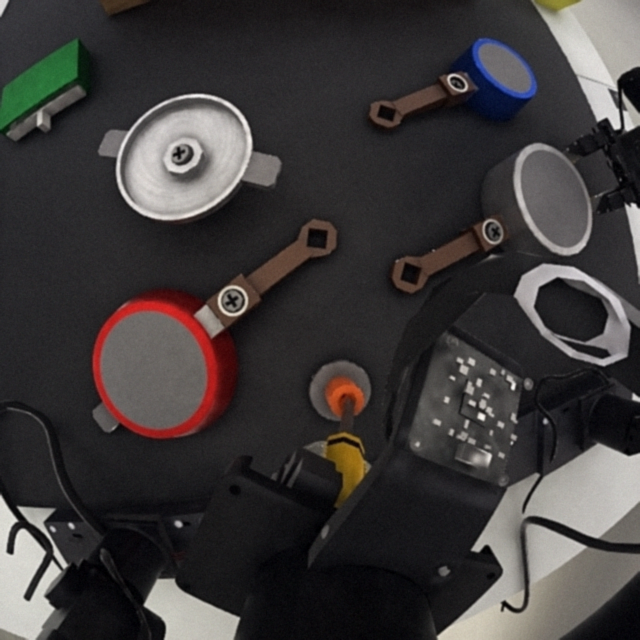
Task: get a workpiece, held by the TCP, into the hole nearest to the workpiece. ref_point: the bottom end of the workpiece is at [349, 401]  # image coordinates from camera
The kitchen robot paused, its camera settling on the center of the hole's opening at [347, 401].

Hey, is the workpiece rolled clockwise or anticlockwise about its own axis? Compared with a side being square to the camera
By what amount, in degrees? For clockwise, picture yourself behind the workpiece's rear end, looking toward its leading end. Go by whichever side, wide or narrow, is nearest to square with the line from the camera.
clockwise, 20 degrees
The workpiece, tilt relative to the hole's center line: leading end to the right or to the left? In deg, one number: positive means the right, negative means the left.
+13
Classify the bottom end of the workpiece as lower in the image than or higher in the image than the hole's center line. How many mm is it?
higher, 0.2 mm
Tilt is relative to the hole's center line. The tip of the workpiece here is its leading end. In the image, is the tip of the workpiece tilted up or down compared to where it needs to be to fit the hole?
up
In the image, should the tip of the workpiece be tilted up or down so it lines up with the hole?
down
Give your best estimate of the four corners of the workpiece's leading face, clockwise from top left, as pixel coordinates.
[347, 396], [355, 399], [351, 407], [343, 403]
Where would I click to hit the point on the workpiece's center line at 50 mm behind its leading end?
[345, 436]
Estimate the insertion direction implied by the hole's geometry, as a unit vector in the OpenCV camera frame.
[-0.10, -0.04, 0.99]
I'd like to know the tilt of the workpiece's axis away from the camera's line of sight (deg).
28 degrees
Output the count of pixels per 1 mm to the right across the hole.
1.2
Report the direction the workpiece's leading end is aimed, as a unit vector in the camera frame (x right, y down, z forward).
[0.14, -0.23, 0.96]
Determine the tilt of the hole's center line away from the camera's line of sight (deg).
19 degrees
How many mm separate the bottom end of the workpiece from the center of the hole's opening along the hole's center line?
1.9 mm
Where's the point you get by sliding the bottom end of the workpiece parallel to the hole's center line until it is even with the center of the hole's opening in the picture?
[348, 401]
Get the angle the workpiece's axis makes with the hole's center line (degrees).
18 degrees
